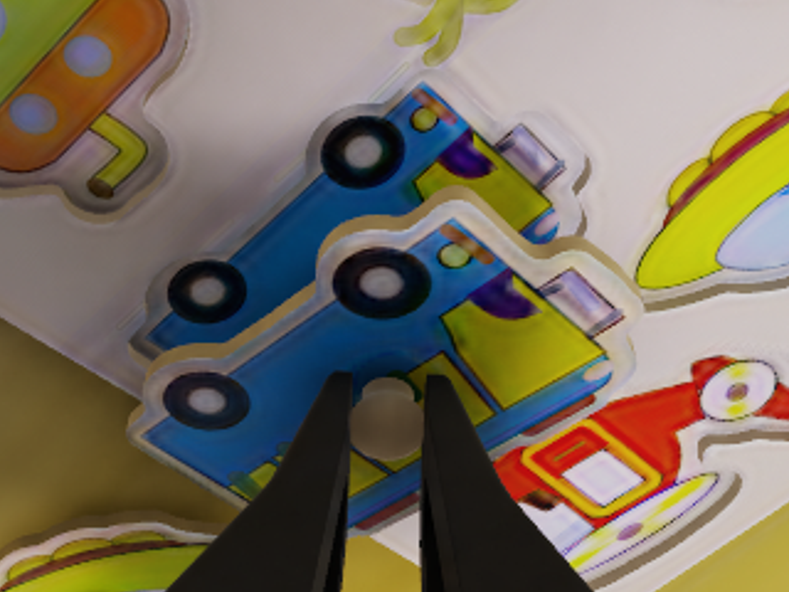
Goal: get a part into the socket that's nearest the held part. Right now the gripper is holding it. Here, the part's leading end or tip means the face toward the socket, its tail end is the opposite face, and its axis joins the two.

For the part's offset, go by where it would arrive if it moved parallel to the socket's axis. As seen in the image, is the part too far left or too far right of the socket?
Too far left

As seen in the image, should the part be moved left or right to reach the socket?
Right

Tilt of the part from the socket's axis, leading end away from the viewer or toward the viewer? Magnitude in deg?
4 degrees toward

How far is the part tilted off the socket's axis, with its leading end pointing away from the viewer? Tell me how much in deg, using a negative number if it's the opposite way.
-4

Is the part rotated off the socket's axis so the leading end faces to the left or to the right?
Right

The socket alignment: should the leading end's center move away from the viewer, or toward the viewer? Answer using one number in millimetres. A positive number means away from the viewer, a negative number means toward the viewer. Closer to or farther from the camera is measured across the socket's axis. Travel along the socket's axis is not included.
-2.6

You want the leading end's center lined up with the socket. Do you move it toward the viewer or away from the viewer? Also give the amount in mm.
2.6 mm toward
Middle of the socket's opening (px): [369, 272]
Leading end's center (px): [384, 374]
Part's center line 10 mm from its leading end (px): [384, 422]
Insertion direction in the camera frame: [-0.13, -0.56, 0.82]
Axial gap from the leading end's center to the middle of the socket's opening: 23.5 mm
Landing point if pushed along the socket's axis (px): [362, 287]
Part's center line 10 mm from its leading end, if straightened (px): [396, 417]
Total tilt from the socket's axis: 12 degrees
